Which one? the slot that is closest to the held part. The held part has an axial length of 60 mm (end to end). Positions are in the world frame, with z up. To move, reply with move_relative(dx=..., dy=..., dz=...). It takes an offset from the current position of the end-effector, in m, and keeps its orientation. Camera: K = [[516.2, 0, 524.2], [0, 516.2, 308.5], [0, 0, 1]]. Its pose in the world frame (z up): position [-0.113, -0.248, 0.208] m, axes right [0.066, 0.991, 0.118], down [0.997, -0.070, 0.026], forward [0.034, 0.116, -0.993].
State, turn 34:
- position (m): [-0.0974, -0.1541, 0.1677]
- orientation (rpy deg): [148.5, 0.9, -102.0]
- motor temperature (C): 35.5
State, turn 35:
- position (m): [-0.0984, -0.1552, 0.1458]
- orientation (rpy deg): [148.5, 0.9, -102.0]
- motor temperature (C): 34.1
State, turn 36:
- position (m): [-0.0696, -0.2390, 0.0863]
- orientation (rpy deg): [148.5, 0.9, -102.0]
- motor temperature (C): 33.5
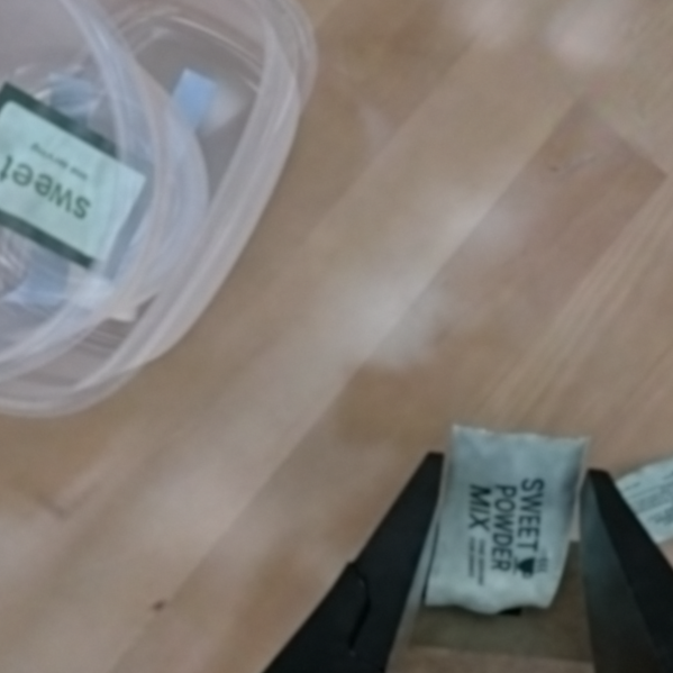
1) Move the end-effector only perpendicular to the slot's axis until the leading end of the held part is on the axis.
move_relative(dx=-0.0026, dy=-0.0053, dz=-0.0028)
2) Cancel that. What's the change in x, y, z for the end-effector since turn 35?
[0.0288, -0.0838, -0.0595]
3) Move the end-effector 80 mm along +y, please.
move_relative(dx=0.0000, dy=0.0800, dz=0.0000)
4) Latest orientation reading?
[148.5, 0.9, -102.0]
